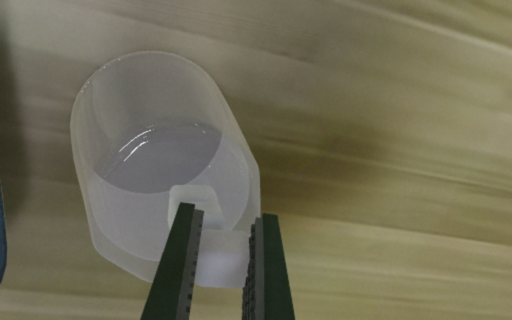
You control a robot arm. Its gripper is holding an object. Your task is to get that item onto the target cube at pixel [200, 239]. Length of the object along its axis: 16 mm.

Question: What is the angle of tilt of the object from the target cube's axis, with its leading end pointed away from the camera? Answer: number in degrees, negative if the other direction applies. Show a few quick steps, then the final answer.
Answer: Leading end at (223, 244)
10 mm back along its center line: (222, 261)
If it were straight, that would be at (230, 261)
The difference has a component of 2.3 px towards the camera
At about 2.7 px/mm, that's 2.3 / 2.7 = 0.9 mm
Its back end leans asin(0.9 / 10) = 5° that way, so its leading end points away from the camera
Answer: 5

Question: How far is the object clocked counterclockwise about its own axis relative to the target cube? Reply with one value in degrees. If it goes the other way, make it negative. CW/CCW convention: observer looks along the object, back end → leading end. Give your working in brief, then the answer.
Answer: Across its leading end, its midline runs from (199, 243) to (247, 245)
Matched to the target cube, that would run from (199, 241) to (247, 247)
So it's rolled about 5° counterclockwise
Answer: 5

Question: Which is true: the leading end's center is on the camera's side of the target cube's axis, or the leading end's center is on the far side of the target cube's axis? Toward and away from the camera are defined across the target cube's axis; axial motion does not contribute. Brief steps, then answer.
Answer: Leading end at (223, 244), target cube at (200, 239)
Gap along the axis ≈ 4.7 mm
Pushed straight on, it lands at (220, 237)
Its miss has a component of 5.3 px away from the camera
Scale that way ≈ 2.58 px/mm
Offset = 5.3 / 2.58 = 2.1 mm
Answer: Far side

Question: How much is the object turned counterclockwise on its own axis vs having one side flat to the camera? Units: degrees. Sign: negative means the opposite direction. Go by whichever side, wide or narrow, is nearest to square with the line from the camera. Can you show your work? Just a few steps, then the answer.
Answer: Across its leading end, its midline runs from (199, 243) to (247, 245)
Square to the camera, that would run from (199, 242) to (247, 245)
So it's rolled about 1° counterclockwise
Answer: 1

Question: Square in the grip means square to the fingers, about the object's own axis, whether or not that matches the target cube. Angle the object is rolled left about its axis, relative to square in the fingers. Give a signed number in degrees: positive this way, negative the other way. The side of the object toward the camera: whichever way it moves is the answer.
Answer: 5

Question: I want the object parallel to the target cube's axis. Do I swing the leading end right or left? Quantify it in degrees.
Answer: Left, 14°
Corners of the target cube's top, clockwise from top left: (180, 218), (226, 218), (219, 259), (175, 259)
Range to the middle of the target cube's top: 18.2 cm
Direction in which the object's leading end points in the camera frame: [-0.02, -0.38, 0.92]
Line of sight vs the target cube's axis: 32°
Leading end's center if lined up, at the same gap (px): (203, 246)
